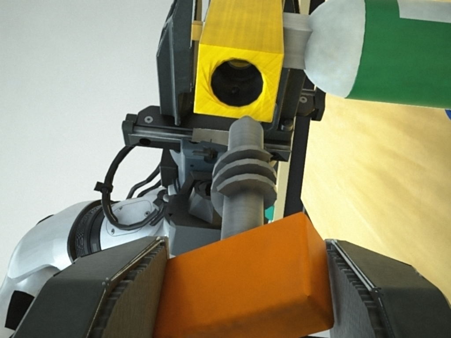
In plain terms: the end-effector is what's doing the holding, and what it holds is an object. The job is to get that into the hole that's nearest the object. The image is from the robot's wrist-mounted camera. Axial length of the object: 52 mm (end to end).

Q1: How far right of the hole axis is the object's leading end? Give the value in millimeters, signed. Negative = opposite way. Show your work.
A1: Leading end at [246, 119], hole at [236, 84]
Gap along the axis ≈ 18.9 mm
Pushed straight in, it lands at [248, 78]
Its miss has a component of 11.9 px right
Scale that way ≈ 4.13 px/mm
Offset = 11.9 / 4.13 = 2.9 mm
Answer: 2.9
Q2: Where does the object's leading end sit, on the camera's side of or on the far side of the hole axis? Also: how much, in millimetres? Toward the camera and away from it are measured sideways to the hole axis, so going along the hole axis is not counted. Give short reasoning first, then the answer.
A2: Leading end at [246, 119], hole at [236, 84]
Gap along the axis ≈ 18.9 mm
Pushed straight in, it lands at [248, 78]
Its miss has a component of 6.7 px towards the camera
Scale that way ≈ 3.71 px/mm
Offset = 6.7 / 3.71 = 1.8 mm
Answer: 1.8 mm to the camera's side
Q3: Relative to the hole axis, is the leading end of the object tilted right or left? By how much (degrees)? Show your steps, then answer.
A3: Leading end at [246, 119]
30 mm back along its center line: [242, 222]
If it were straight, that would be at [242, 213]
The difference has a component of 1.4 px right
At about 5.92 px/mm, that's 1.4 / 5.92 = 0.2 mm
Its back end leans asin(0.2 / 30) = 0° that way
Answer: 0 deg
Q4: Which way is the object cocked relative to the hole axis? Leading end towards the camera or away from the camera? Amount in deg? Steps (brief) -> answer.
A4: If it were straight, the object would be seen about 31° from end-on
It's seen about 36° from end-on
Its back end leans 36 - 31 = 5° away from the camera, so its leading end points towards the camera
Answer: 5 deg towards
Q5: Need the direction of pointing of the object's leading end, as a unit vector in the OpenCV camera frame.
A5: [0.05, -0.66, 0.75]
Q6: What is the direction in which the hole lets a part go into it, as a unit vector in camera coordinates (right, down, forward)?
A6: [0.06, -0.60, 0.80]
